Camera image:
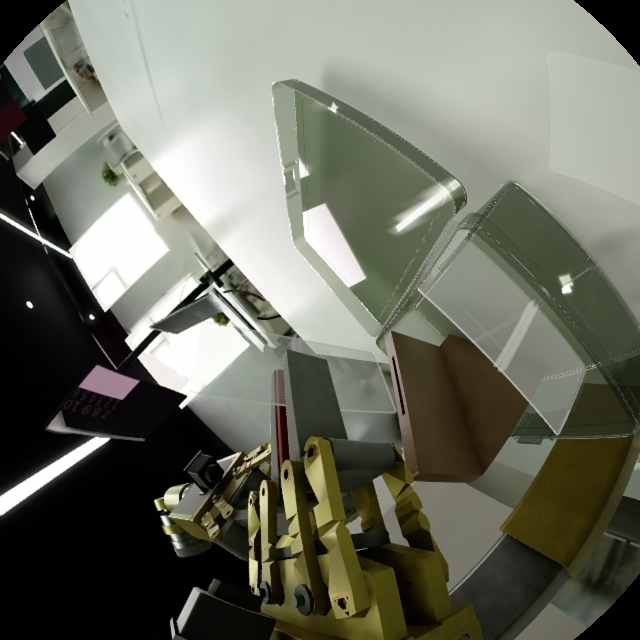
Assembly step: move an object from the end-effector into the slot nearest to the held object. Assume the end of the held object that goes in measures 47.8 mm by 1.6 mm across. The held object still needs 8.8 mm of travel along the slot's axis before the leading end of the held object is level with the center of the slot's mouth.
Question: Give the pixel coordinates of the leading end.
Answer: [384, 380]

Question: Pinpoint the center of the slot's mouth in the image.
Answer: [398, 383]

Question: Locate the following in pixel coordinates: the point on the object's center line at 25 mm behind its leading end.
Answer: [349, 376]

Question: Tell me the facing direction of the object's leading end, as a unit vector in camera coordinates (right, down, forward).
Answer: [0.91, 0.20, 0.36]

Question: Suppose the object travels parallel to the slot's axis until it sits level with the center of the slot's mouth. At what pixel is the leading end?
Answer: [396, 383]

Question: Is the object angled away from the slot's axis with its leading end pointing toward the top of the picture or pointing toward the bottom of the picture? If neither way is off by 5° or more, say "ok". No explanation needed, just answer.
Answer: up

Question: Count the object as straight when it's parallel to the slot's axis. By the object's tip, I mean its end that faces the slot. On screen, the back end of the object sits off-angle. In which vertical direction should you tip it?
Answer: Up

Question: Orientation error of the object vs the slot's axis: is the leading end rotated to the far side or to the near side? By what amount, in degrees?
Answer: 12° to the far side

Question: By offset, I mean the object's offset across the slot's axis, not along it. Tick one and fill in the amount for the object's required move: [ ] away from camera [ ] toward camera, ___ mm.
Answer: Toward camera, 2.2 mm

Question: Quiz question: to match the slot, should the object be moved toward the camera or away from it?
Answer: Toward it

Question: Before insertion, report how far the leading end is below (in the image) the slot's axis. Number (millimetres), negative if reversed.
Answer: 0.6
